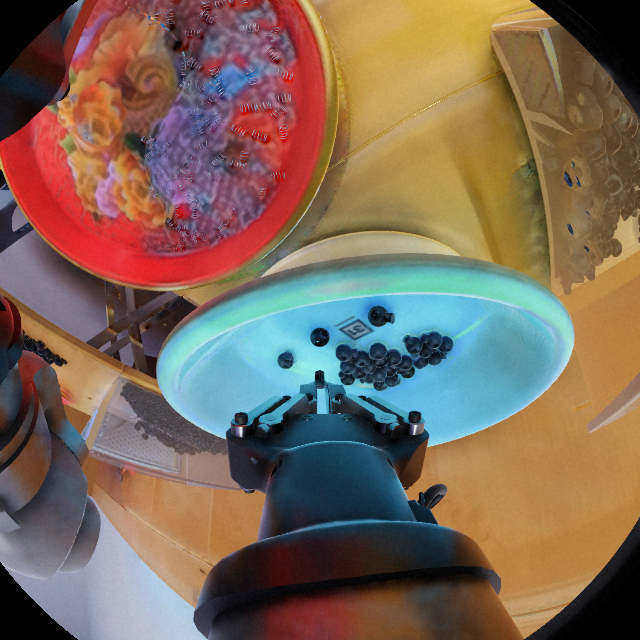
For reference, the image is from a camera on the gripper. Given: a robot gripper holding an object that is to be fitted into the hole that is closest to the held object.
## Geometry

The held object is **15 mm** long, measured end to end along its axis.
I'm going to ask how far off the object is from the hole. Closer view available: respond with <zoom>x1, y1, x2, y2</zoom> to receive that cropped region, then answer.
<zoom>270, 300, 370, 400</zoom>
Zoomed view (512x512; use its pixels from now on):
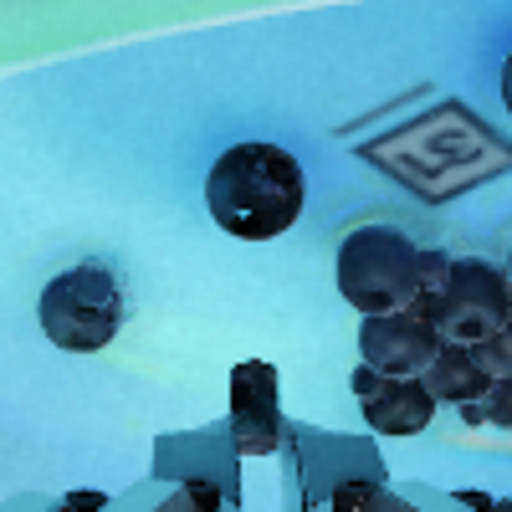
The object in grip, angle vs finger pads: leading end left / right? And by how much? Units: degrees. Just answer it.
0°
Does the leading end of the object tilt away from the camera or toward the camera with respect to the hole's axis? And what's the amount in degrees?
toward, 1°
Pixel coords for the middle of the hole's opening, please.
(255, 224)
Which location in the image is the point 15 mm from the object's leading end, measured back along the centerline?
(255, 443)
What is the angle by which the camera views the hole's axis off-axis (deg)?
57°
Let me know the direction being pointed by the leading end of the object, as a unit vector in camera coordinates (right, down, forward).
[-0.02, -0.80, 0.60]
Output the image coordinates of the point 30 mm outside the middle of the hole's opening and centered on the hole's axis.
(255, 377)
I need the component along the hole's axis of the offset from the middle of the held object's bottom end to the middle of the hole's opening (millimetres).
26 mm
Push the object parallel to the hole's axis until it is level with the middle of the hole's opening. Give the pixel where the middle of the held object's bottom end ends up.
(254, 229)
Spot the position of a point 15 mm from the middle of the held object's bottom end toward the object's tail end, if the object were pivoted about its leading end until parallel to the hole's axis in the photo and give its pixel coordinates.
(254, 442)
